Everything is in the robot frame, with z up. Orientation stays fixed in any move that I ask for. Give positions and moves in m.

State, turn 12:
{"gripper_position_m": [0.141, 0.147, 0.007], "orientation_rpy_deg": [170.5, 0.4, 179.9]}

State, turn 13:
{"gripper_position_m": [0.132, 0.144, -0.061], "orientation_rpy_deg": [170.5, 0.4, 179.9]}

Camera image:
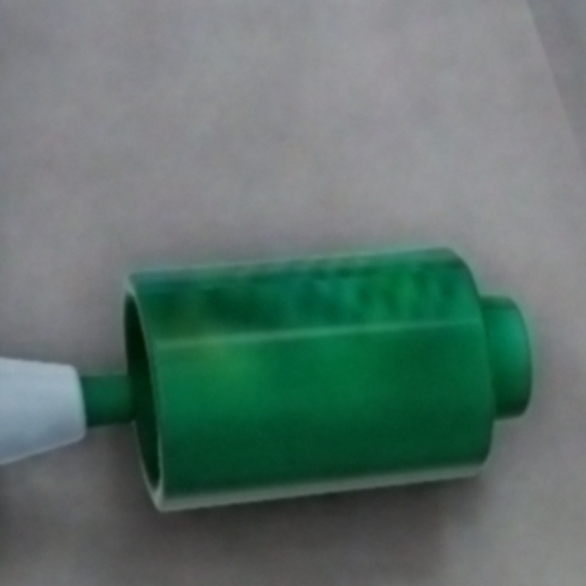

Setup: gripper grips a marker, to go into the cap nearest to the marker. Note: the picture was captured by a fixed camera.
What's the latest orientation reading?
[170.5, 0.4, 179.9]
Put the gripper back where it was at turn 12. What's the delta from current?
[0.009, 0.003, 0.068]
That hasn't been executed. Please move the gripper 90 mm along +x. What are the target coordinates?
[0.222, 0.144, -0.061]
